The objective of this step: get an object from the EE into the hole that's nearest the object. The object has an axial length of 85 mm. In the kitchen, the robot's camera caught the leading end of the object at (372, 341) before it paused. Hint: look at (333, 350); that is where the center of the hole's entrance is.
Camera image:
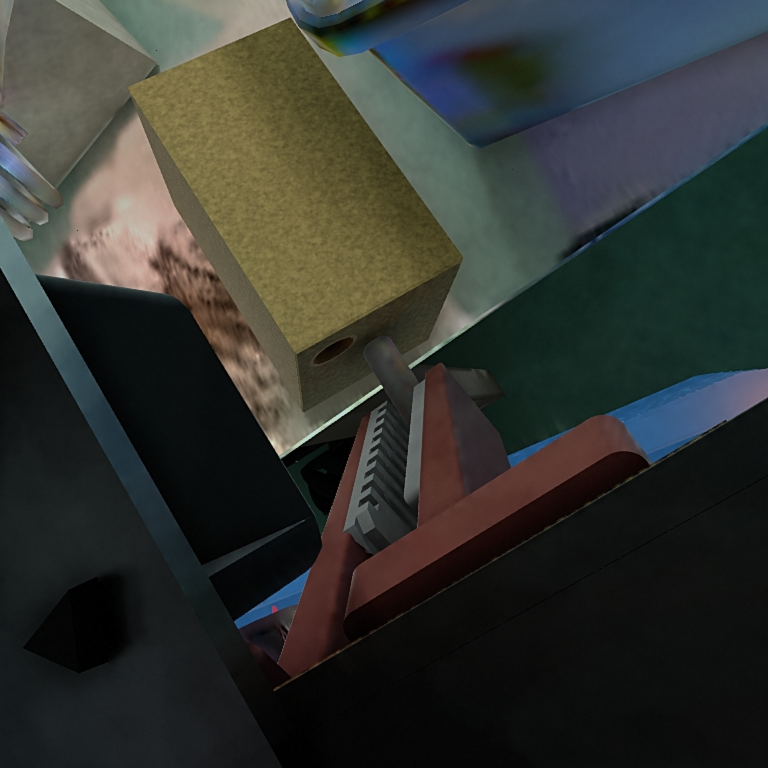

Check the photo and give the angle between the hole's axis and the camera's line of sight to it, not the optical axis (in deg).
74 degrees

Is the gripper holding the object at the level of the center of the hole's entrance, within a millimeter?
Yes

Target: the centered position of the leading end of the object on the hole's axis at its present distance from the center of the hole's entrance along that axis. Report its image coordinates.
(335, 354)

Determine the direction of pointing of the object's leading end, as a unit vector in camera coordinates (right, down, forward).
[-0.55, -0.81, 0.19]

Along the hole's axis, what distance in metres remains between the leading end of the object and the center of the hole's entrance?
0.0007 m

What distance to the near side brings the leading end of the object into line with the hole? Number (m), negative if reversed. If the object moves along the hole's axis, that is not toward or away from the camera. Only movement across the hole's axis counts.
+0.0071

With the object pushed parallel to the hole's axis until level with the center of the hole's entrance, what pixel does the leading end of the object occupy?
(370, 338)
